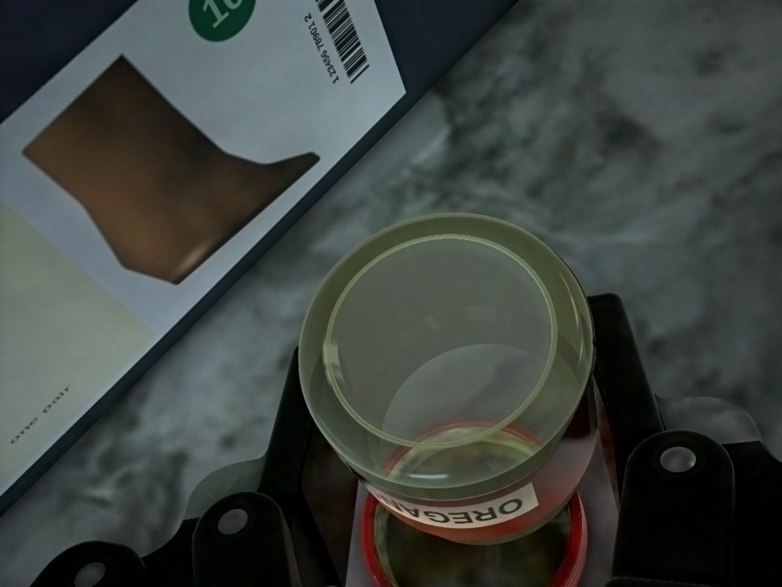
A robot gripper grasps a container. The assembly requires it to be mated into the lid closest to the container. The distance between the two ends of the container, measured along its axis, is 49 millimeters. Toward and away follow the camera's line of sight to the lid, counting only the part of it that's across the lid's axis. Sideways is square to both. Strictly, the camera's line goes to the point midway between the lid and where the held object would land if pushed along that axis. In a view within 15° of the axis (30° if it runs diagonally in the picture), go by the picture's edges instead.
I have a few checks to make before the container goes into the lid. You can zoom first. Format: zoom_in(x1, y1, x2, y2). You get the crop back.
zoom_in(240, 147, 680, 587)
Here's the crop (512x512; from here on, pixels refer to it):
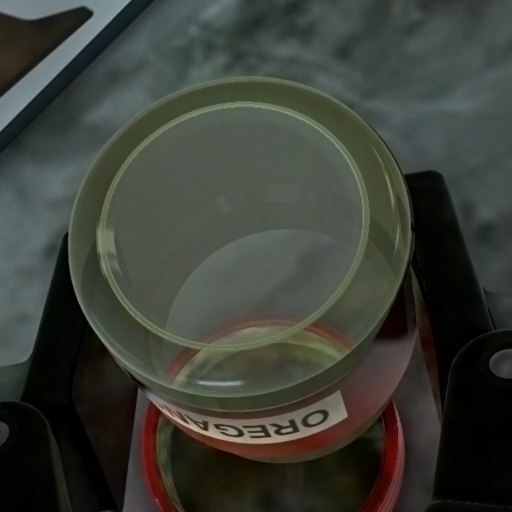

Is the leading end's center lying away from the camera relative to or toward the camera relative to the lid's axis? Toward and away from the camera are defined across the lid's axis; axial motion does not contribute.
Away

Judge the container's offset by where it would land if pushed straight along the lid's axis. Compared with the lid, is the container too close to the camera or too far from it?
Too far

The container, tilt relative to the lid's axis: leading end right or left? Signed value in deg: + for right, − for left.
-1

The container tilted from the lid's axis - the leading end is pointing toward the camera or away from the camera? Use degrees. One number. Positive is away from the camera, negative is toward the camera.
1

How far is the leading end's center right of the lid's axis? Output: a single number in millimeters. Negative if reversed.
10.1

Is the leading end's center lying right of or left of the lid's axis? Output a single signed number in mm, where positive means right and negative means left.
10.1
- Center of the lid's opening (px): (266, 433)
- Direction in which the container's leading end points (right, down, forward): [0.22, 0.46, 0.86]

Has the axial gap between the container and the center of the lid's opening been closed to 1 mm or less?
No
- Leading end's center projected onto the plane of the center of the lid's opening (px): (290, 358)
